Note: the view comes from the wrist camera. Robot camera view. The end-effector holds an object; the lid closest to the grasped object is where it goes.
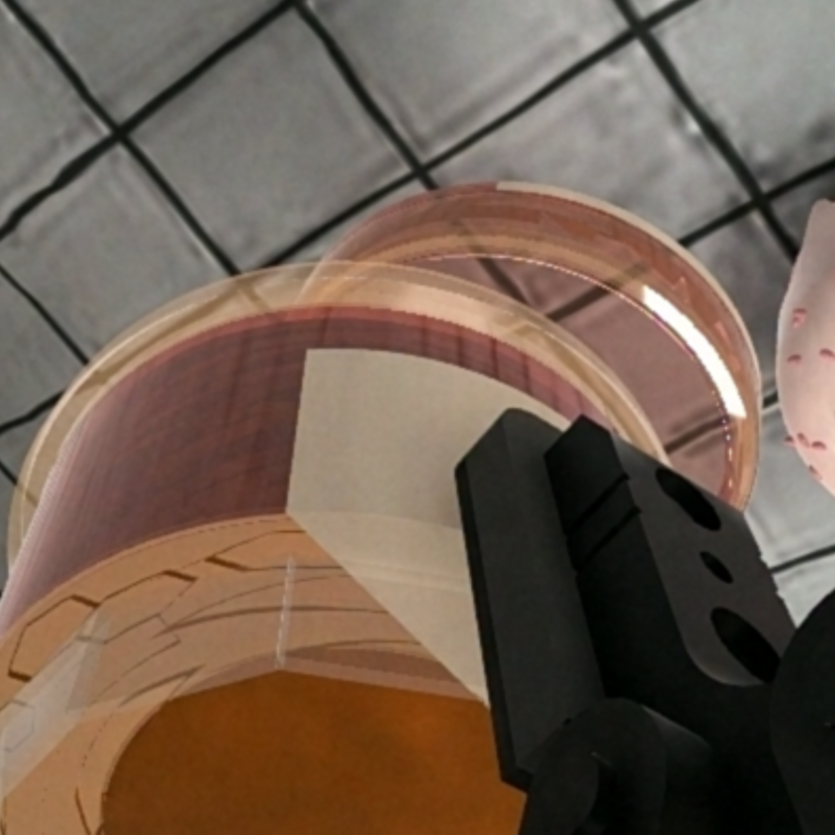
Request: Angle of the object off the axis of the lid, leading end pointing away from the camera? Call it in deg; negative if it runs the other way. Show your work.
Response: If it were straight, the object would be seen about 45° from end-on
It's seen about 37° from end-on
Its tail end leans 45 - 37 = 8° towards the camera, so its leading end points away from the camera
Answer: +8
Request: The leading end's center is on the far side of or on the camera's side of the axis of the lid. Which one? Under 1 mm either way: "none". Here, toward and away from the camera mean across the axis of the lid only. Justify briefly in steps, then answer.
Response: Leading end at (349, 554), lid at (497, 453)
Gap along the axis ≈ 35.1 mm
Pushed straight on, it lands at (410, 398)
Its miss has a component of 23.7 px towards the camera
Scale that way ≈ 5.23 px/mm
Offset = 23.7 / 5.23 = 4.5 mm
Answer: camera's side
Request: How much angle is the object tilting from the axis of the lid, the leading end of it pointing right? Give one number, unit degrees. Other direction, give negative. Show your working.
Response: Leading end at (349, 554)
30 mm back along its center line: (339, 723)
If it were straight, that would be at (276, 737)
The difference has a component of 55.5 px right
At about 9.28 px/mm, that's 55.5 / 9.28 = 6.0 mm
Its tail end leans asin(6.0 / 30) = 12° that way, so its leading end points left
Answer: -12
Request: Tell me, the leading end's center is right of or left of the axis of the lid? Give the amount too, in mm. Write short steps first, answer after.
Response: Leading end at (349, 554), lid at (497, 453)
Gap along the axis ≈ 35.1 mm
Pushed straight on, it lands at (410, 398)
Its miss has a component of 99.9 px left
Scale that way ≈ 6.68 px/mm
Offset = 99.9 / 6.68 = 15.0 mm
Answer: left, 15.0 mm
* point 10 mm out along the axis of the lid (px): (485, 495)
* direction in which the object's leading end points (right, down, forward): [0.04, -0.45, 0.89]
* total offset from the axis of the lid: 15.6 mm
